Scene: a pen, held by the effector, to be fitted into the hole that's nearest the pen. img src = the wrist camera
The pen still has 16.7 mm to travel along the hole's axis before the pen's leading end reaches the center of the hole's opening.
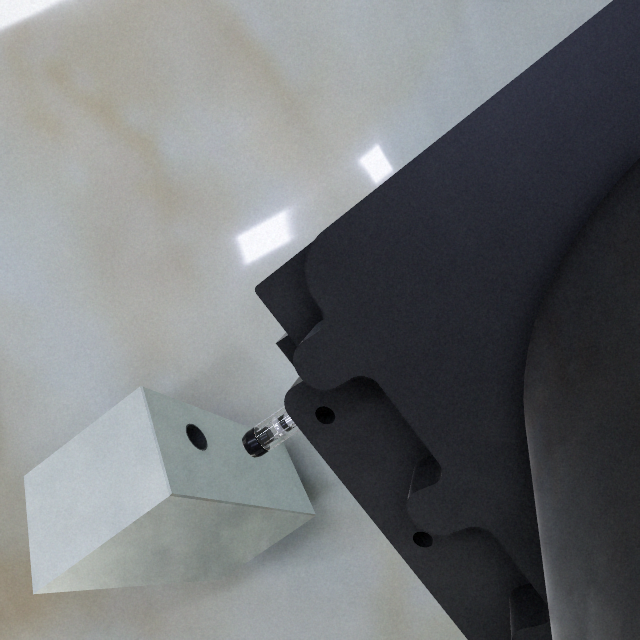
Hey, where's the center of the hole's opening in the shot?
(196, 436)
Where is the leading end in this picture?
(248, 447)
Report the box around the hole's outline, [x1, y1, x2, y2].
[186, 424, 206, 449]
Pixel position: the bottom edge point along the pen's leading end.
(256, 458)
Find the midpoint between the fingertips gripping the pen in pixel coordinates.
(467, 291)
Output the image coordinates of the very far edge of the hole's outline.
(202, 433)
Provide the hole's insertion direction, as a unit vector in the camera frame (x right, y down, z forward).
[-0.79, 0.59, 0.14]
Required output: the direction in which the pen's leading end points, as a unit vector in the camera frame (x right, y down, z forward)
[-0.81, 0.57, 0.11]
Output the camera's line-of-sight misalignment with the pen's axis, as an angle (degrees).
68°
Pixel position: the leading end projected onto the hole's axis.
(235, 408)
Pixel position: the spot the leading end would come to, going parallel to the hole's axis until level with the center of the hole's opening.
(207, 477)
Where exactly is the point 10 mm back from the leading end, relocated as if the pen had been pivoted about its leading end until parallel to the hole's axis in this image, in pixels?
(274, 428)
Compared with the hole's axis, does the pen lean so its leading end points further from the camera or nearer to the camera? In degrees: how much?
Nearer, 1°
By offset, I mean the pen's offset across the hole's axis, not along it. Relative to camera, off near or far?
Near
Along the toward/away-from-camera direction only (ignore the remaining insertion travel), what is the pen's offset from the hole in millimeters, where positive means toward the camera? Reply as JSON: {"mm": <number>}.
{"mm": 9.1}
